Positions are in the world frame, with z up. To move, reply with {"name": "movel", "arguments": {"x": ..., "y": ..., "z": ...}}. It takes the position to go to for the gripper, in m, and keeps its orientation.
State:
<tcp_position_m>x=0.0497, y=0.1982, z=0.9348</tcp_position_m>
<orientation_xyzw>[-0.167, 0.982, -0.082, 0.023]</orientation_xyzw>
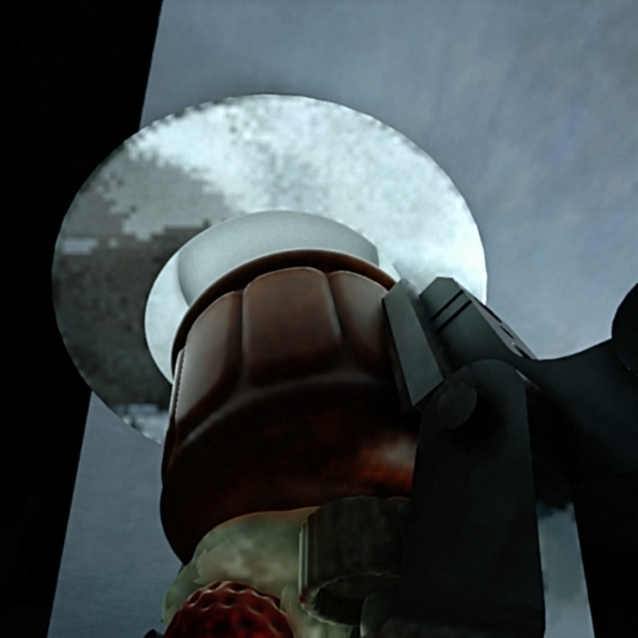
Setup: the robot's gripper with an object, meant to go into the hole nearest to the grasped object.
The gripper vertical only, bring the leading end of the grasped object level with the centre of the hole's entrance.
{"name": "movel", "arguments": {"x": 0.0497, "y": 0.1982, "z": 0.9326}}
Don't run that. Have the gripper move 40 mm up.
{"name": "movel", "arguments": {"x": 0.0497, "y": 0.1982, "z": 0.9748}}
